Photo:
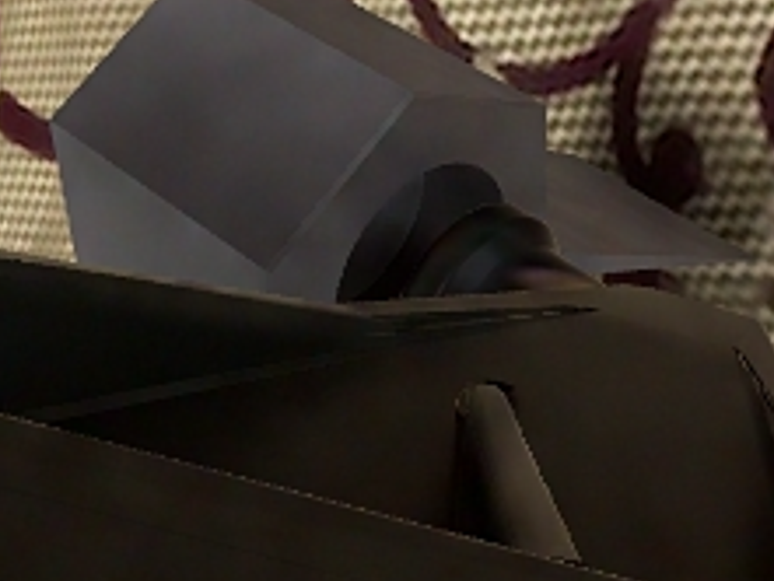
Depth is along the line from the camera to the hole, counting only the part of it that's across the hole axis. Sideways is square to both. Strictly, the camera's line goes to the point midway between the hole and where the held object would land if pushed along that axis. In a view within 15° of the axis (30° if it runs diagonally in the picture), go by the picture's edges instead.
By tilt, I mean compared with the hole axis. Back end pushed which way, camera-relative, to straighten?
Toward the camera.
